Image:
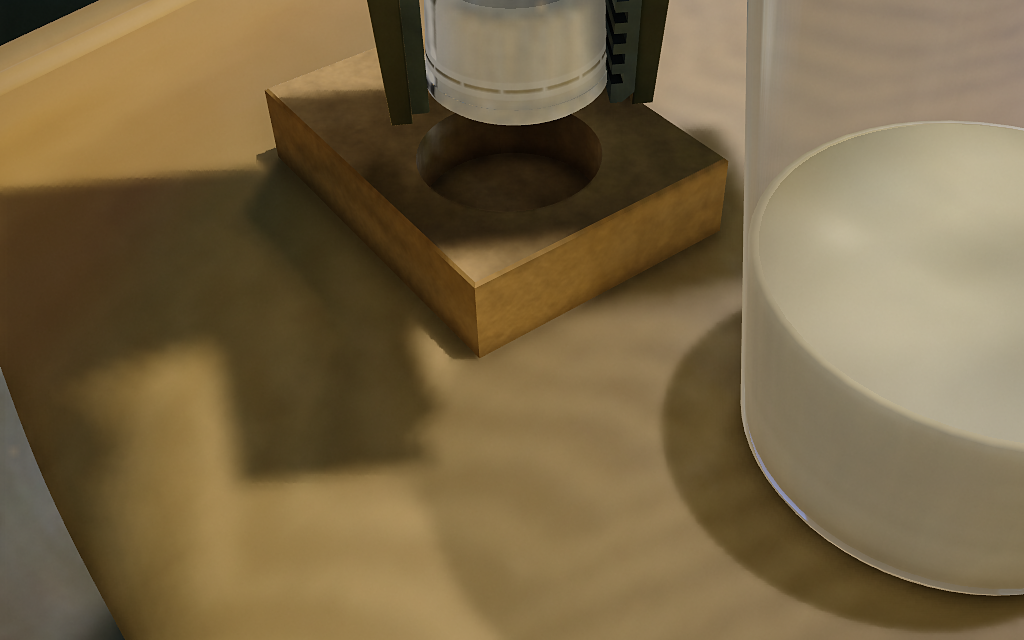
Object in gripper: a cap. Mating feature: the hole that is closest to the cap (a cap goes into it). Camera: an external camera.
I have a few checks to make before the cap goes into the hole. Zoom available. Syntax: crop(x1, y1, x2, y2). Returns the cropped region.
crop(280, 0, 660, 380)
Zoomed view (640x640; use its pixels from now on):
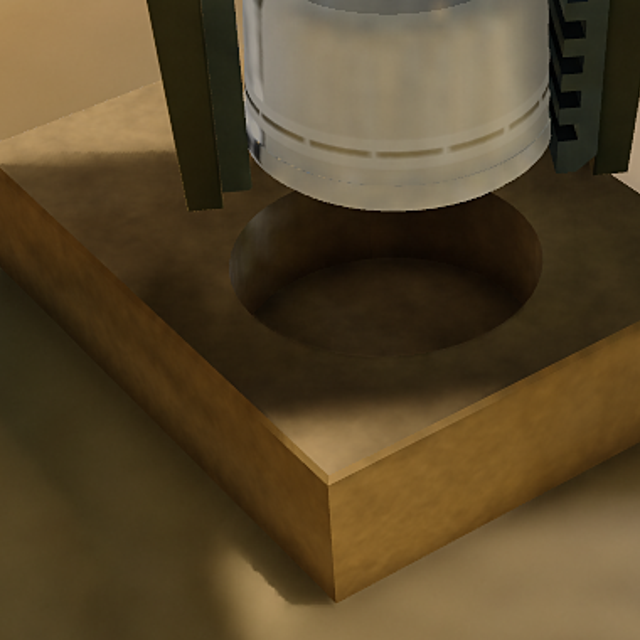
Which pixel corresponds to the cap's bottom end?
(398, 128)
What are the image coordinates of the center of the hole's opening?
(385, 258)
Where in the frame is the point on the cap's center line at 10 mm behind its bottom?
(396, 40)
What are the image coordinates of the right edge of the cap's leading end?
(554, 123)
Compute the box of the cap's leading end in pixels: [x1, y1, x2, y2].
[243, 49, 554, 217]
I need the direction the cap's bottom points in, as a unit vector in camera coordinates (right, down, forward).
[0.02, 0.72, 0.69]
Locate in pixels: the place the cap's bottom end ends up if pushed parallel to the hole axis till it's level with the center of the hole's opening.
(401, 225)
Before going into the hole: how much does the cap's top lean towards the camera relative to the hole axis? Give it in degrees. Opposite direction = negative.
0
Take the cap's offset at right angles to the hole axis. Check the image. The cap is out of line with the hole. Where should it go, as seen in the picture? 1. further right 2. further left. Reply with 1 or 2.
2
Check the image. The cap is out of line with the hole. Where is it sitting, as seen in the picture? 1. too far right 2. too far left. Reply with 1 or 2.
1
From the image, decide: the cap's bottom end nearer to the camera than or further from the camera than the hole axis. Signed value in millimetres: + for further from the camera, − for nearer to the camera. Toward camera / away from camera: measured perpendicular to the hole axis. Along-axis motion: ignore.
6.0
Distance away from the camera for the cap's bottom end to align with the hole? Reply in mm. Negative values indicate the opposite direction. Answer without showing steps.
-6.0
